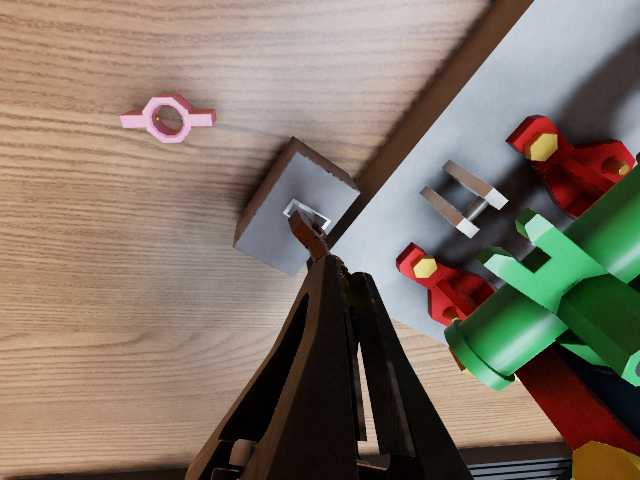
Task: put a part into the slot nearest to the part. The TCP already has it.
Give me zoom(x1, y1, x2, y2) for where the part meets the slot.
zoom(260, 180, 370, 290)
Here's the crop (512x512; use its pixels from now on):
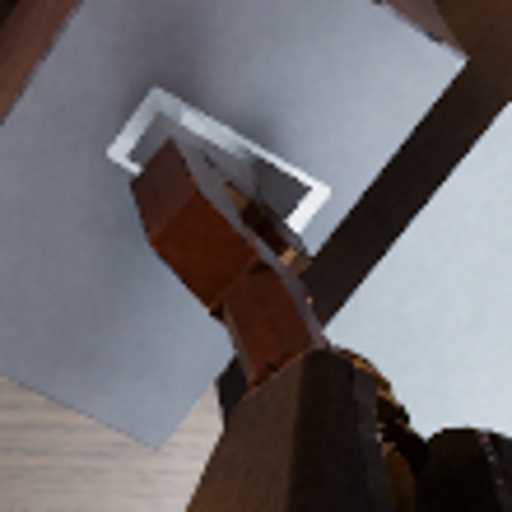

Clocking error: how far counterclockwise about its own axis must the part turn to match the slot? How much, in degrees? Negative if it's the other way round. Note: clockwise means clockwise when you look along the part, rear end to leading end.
7.9

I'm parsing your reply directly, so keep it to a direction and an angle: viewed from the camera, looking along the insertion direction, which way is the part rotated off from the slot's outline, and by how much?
clockwise 7.9°

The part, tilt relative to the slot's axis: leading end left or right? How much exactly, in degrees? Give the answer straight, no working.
Left, 5.4 degrees

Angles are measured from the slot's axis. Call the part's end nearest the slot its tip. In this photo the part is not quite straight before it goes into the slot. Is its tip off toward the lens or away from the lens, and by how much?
Away from the lens, 6.0°

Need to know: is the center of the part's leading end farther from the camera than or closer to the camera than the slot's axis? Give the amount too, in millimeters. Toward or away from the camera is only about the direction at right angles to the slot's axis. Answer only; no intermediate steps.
Farther, 2.2 mm

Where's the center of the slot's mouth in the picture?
(220,173)

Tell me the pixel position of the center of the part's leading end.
(209,197)

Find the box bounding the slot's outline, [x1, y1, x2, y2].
[124, 99, 313, 241]

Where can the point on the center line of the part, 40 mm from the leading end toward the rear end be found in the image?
(276,337)

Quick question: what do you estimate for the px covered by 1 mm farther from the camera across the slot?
7.3

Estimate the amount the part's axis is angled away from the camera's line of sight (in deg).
22.4 degrees

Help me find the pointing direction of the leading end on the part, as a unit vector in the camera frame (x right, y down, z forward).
[-0.21, -0.39, 0.90]

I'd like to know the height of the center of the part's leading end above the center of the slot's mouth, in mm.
1.4 mm

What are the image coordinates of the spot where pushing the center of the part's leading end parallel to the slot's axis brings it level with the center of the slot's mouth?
(208,192)
